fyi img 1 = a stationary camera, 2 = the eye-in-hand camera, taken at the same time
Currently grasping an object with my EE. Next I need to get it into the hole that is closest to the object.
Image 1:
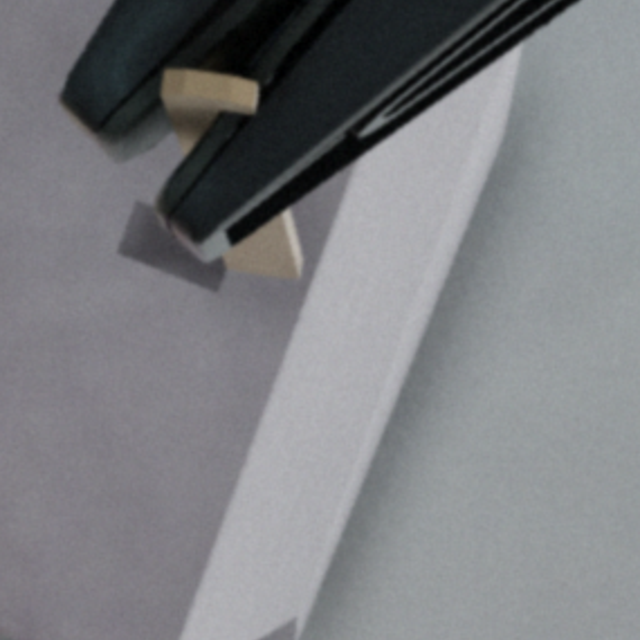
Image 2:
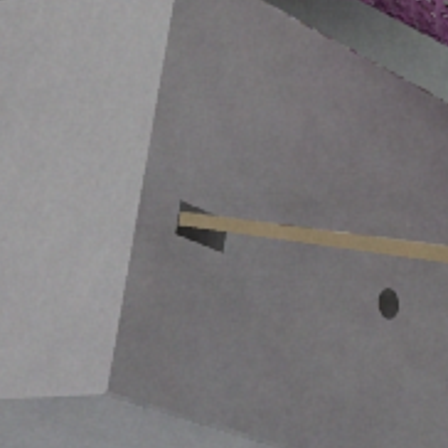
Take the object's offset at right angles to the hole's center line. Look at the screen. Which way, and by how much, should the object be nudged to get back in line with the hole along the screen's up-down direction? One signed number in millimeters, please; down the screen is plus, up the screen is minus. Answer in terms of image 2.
+1.0 mm
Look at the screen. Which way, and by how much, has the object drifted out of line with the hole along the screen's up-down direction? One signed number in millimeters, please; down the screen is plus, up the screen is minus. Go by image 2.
-1.0 mm
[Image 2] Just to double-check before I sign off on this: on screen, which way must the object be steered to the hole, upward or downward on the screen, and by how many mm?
Downward, 1.0 mm
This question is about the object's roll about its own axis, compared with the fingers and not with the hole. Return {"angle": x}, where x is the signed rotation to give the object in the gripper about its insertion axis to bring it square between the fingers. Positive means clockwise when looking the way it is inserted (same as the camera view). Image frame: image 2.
{"angle": 35}
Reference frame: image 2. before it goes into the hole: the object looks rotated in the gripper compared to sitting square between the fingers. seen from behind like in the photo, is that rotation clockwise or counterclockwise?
counterclockwise
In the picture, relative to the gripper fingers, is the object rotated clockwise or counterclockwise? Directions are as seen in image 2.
It's rotated counterclockwise.
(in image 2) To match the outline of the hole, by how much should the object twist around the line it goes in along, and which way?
Clockwise, 13°.
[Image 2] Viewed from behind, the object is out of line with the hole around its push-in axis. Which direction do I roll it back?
Clockwise
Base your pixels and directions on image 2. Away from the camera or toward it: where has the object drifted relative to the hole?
Toward it
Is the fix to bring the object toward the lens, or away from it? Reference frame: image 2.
Away from the lens, 6.9 mm.
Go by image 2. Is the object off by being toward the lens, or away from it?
Toward the lens, 6.9 mm.
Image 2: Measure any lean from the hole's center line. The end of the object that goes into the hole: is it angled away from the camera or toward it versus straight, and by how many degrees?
Away from the camera, 10°
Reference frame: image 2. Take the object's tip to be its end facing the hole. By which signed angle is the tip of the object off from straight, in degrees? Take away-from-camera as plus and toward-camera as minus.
+10°
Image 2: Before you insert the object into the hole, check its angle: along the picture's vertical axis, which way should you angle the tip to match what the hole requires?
Down
